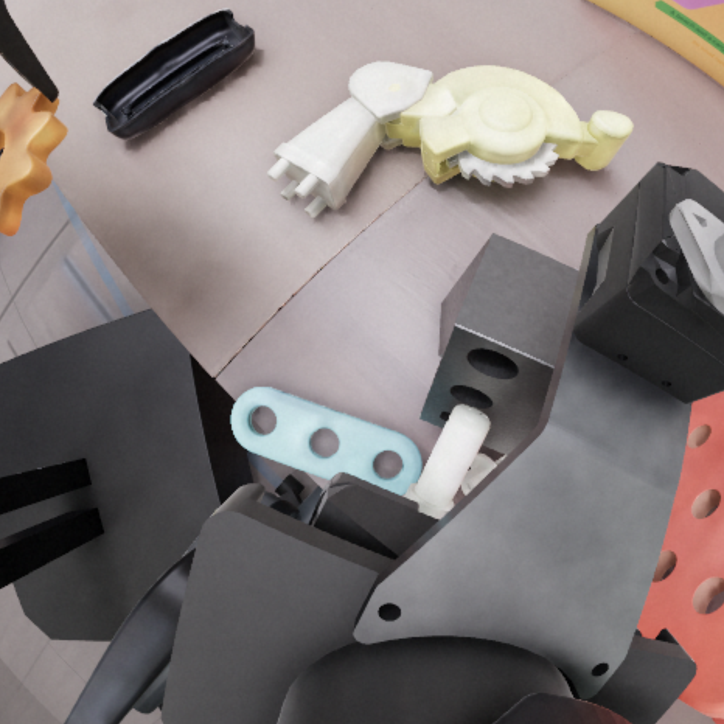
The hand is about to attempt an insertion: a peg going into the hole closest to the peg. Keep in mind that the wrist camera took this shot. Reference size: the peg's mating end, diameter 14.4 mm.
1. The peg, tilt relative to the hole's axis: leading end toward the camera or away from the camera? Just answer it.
Toward
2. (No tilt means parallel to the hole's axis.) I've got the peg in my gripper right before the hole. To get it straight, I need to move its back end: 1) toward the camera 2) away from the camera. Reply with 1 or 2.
1
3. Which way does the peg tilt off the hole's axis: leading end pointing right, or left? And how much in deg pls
5° right
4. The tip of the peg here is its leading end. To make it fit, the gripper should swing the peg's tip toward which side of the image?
Left
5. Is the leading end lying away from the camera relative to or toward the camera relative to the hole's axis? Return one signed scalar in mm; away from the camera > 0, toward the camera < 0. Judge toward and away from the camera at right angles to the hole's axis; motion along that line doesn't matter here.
3.4
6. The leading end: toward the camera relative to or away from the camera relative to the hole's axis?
Away
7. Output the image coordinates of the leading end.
(474, 411)
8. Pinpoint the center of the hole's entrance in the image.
(471, 397)
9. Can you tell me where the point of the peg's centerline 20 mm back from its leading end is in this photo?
(450, 460)
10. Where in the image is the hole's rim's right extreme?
(492, 405)
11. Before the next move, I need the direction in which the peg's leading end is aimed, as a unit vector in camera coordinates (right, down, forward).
[0.41, -0.88, -0.24]
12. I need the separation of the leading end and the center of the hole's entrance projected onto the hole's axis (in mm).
3.1
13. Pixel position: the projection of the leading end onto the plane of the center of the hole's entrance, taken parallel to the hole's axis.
(477, 403)
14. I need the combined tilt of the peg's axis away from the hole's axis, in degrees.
33
